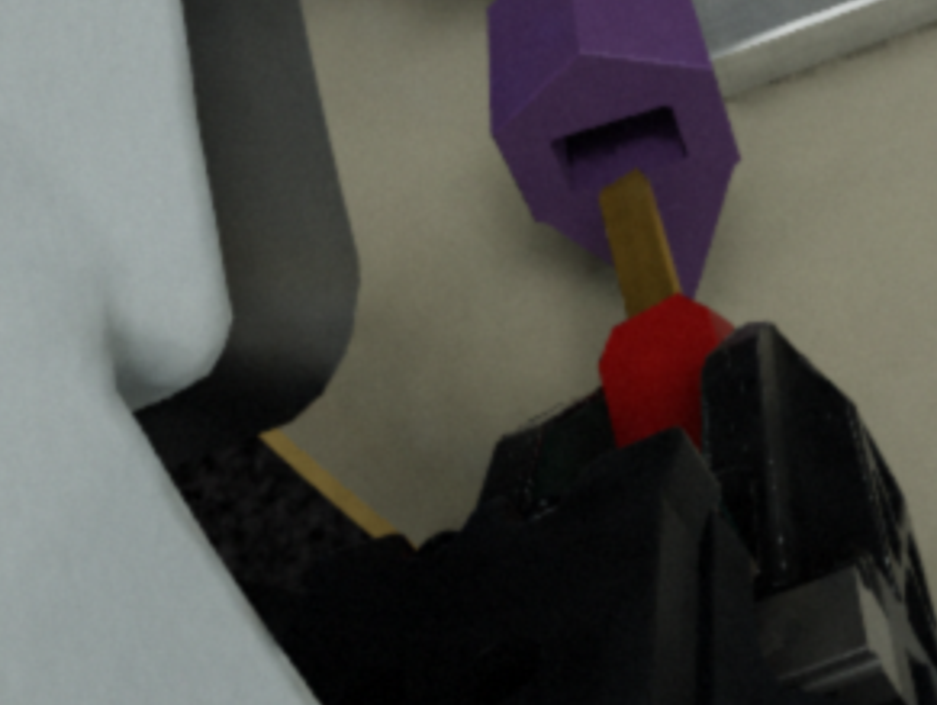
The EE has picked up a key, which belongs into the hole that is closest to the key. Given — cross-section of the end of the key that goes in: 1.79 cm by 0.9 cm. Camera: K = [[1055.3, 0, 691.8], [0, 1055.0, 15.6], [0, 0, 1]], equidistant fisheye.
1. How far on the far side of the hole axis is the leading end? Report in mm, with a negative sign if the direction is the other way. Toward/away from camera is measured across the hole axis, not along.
-7
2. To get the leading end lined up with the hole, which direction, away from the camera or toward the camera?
Away
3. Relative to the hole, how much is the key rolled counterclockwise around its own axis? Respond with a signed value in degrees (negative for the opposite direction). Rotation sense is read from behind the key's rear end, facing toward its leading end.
19
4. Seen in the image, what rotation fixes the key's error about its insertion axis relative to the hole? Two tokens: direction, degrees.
clockwise 19
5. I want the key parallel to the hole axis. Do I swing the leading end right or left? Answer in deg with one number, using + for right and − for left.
3
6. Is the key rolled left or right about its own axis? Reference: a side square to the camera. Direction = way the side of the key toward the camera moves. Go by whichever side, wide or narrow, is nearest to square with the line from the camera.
Left
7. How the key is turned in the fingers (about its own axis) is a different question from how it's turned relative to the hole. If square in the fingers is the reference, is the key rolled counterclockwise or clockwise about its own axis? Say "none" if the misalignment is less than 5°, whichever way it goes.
Counterclockwise
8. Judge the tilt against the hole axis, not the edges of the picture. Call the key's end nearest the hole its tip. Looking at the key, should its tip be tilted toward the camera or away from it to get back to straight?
away
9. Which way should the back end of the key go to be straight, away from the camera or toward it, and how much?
Toward the camera, 7 degrees.
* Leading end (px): [621, 180]
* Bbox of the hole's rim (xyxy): [548, 103, 689, 193]
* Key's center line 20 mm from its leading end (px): [646, 274]
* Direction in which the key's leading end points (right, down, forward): [-0.24, -0.64, 0.73]
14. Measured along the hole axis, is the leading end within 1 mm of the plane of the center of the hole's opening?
No
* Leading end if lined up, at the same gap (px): [630, 207]
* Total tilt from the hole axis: 8°
